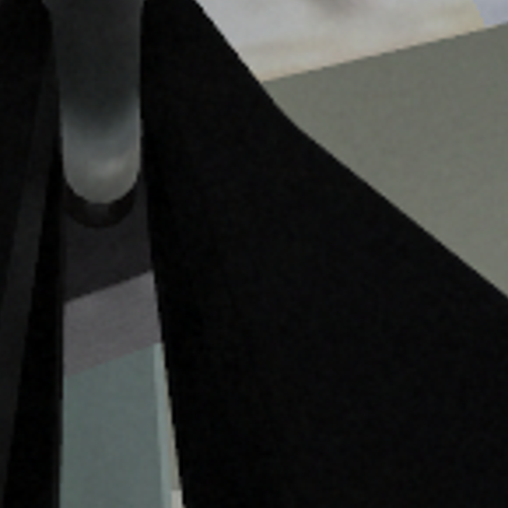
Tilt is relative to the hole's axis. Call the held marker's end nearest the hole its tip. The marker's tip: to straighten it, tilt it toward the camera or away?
Toward, by 4°.
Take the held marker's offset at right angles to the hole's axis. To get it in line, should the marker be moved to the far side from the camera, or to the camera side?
To the far side from the camera, 2.5 mm.
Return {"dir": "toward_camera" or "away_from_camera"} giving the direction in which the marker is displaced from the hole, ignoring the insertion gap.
{"dir": "toward_camera"}
